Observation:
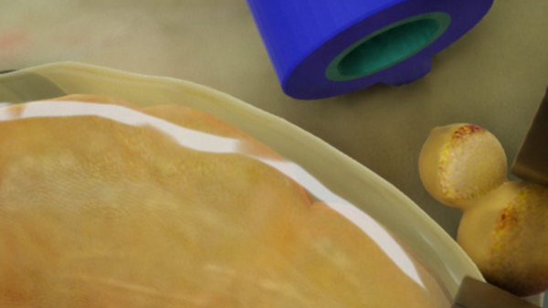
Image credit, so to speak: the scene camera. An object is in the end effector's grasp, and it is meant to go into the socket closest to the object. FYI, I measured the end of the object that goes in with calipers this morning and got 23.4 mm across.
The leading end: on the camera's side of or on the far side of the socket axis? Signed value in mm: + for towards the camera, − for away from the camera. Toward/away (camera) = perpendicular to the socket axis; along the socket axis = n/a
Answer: -2.6
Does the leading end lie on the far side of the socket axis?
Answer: yes
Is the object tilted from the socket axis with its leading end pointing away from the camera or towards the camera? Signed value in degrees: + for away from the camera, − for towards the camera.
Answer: +2
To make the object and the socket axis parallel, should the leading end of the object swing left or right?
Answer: right
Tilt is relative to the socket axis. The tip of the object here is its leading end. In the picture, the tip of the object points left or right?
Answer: left
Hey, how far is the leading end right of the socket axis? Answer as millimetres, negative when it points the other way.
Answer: +2.0
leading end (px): (434, 129)
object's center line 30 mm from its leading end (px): (517, 238)
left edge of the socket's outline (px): (337, 72)
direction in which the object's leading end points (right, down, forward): [-0.52, -0.80, 0.30]
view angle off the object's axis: 79°
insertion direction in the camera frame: [-0.36, -0.91, 0.21]
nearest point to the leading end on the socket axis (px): (424, 131)
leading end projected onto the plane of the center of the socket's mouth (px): (396, 47)
